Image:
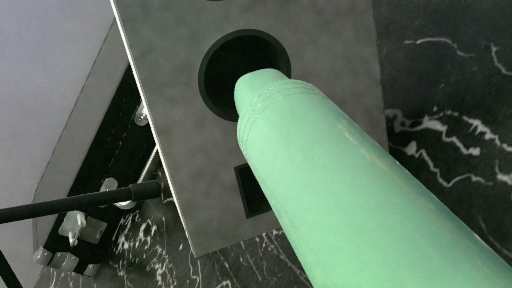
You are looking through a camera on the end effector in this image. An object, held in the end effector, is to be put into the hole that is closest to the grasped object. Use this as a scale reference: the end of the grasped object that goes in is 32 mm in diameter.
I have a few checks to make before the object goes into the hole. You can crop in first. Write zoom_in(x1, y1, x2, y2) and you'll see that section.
zoom_in(180, 0, 440, 260)
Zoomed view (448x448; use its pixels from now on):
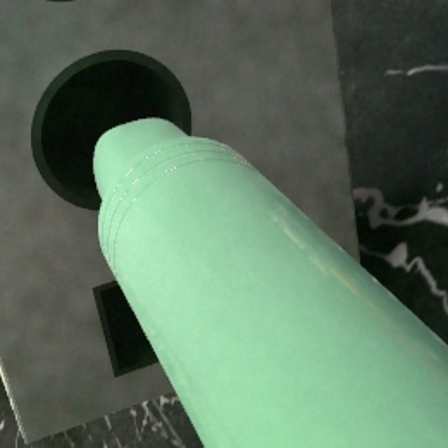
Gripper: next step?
Tilt the object's tail end 2 degrees right, pivoting on its leading end. Shift the object 1.2 mm right and 1.2 mm down in the image. Then push it straight in.
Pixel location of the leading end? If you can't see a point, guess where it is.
(130, 152)
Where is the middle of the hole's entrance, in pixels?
(113, 133)
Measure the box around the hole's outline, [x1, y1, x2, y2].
[41, 60, 182, 201]
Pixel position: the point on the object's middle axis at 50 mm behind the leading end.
(205, 249)
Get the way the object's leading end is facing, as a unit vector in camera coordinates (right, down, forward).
[-0.26, -0.42, 0.87]
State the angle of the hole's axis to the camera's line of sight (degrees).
24 degrees
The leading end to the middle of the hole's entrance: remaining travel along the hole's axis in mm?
17.6 mm
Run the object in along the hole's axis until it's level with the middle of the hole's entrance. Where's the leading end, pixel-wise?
(108, 128)
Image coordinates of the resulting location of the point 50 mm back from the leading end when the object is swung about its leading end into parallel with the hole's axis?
(215, 241)
